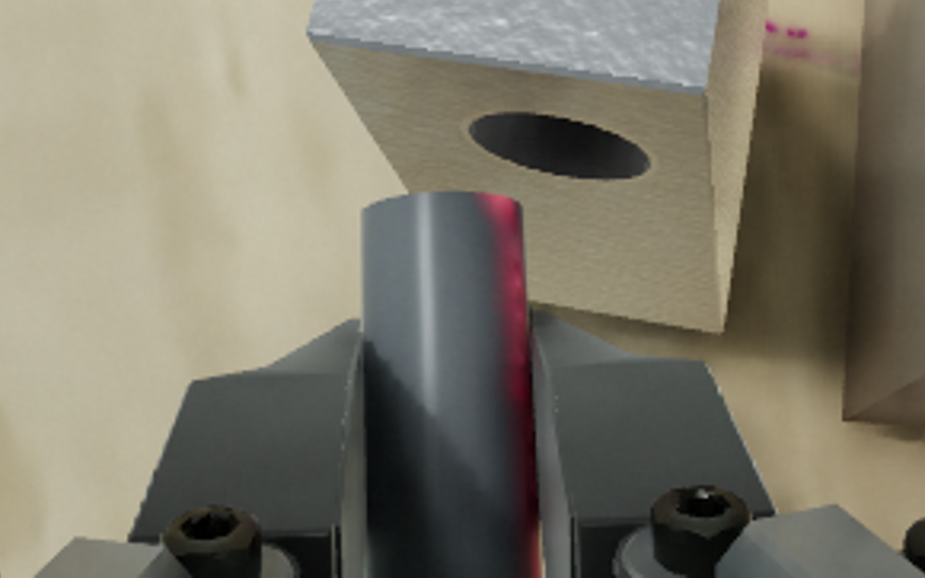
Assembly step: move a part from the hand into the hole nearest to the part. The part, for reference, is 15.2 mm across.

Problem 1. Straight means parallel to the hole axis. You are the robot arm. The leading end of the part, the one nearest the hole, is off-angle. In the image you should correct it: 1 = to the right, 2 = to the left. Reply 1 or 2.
1
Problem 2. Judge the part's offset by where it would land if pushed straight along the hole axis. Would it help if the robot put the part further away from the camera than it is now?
Yes
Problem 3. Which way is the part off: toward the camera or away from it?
Toward the camera, 3 mm.
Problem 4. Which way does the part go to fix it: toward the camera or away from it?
Away from the camera, 3 mm.
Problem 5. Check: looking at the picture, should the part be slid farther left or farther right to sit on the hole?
Farther right
